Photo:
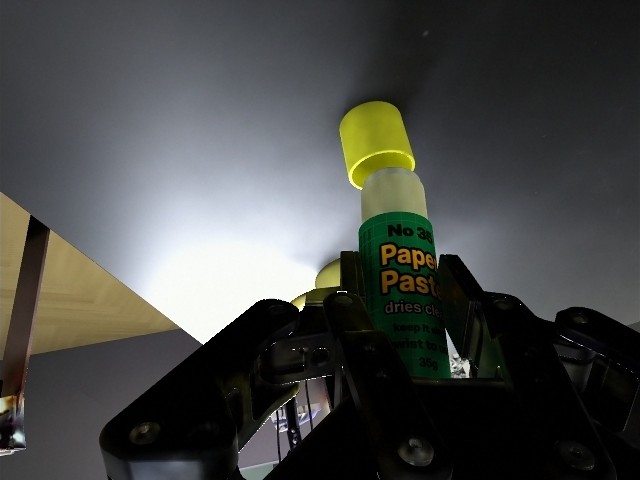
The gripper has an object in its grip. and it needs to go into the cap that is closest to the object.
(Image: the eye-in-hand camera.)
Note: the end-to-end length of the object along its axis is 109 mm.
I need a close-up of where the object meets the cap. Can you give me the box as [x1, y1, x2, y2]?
[260, 20, 630, 390]
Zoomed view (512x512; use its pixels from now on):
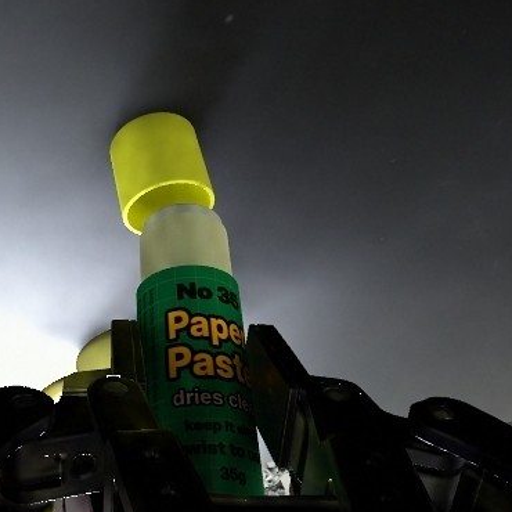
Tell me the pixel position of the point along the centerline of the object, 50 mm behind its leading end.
[192, 372]
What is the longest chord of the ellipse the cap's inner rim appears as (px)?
86 px
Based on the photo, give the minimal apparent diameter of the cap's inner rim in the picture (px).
48 px
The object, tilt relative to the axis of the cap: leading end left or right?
Right
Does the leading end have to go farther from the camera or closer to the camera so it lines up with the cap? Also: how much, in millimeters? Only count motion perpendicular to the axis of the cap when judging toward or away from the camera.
Farther, 2.7 mm
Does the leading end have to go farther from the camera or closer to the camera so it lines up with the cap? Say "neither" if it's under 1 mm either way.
Farther
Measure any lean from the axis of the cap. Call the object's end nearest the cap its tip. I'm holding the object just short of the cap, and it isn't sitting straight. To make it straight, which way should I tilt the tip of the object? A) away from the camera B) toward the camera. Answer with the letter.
B
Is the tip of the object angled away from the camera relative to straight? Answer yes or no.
yes
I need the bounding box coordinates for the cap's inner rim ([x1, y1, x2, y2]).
[127, 183, 210, 234]
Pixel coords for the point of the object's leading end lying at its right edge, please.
[221, 221]
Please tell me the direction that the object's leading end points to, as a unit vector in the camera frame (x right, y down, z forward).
[0.03, -0.86, 0.52]
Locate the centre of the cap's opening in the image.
[168, 210]
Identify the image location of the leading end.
[181, 227]
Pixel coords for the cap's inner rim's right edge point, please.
[210, 198]
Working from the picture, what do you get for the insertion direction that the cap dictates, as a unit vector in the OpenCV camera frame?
[-0.14, -0.88, 0.45]
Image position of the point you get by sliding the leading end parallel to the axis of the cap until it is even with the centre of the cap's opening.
[175, 203]
